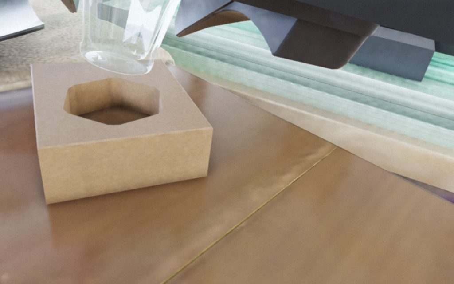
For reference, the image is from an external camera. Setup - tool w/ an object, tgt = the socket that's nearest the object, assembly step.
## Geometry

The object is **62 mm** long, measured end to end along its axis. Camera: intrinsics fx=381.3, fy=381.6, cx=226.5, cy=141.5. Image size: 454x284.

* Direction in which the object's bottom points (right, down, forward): [-0.32, 0.86, 0.40]
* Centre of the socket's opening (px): [114, 98]
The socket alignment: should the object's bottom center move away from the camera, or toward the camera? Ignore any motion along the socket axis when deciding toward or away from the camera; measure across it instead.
Toward
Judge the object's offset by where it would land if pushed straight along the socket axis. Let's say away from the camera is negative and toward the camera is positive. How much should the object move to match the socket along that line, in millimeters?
+30.7 mm
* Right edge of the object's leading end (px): [150, 70]
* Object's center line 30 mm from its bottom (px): [128, 3]
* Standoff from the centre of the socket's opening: 5.2 mm
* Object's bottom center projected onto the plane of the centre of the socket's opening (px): [116, 71]
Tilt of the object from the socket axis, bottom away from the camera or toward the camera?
Toward
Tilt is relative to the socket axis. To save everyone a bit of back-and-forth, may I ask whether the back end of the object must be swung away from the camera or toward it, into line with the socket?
Toward
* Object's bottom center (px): [116, 62]
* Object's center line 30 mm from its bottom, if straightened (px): [114, 2]
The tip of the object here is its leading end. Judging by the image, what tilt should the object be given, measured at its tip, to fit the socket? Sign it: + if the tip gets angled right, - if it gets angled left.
13°
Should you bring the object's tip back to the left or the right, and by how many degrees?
The right, 13°
